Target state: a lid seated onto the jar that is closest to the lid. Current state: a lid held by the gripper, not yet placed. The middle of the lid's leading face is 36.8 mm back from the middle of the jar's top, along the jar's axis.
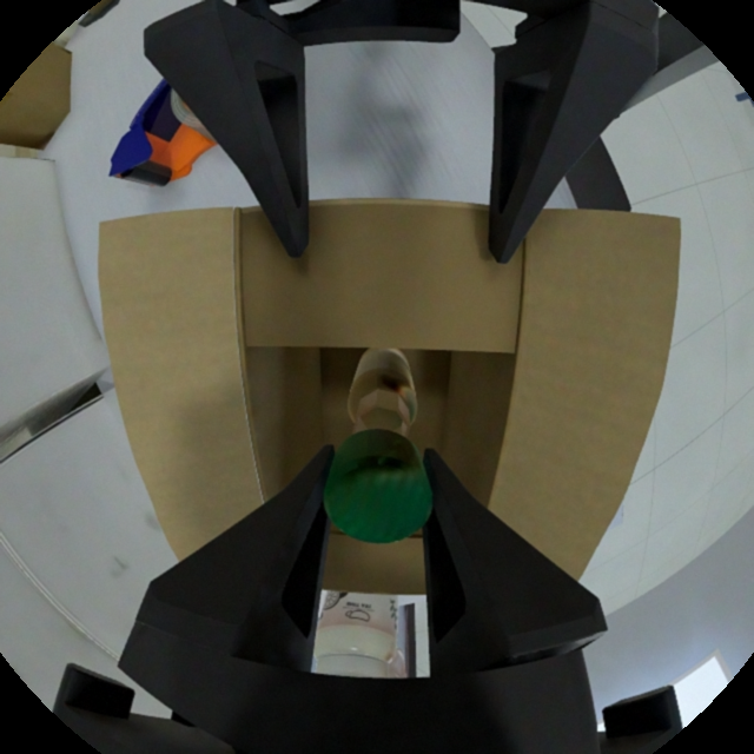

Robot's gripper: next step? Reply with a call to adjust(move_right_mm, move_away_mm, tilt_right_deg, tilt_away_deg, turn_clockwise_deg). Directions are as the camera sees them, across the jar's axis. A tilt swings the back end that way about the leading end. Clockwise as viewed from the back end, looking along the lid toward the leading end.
adjust(-0.1, 3.8, -1, 8, 0)

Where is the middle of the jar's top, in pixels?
[381, 430]

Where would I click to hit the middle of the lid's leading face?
[378, 470]

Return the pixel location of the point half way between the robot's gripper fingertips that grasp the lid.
[379, 459]

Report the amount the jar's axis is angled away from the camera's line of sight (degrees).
28

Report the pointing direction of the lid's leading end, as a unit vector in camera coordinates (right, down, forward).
[0.02, -0.19, 0.98]

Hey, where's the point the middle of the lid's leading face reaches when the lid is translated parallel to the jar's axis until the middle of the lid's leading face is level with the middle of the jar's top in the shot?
[381, 423]

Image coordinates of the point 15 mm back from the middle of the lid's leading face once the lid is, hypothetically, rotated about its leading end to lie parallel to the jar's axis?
[375, 497]
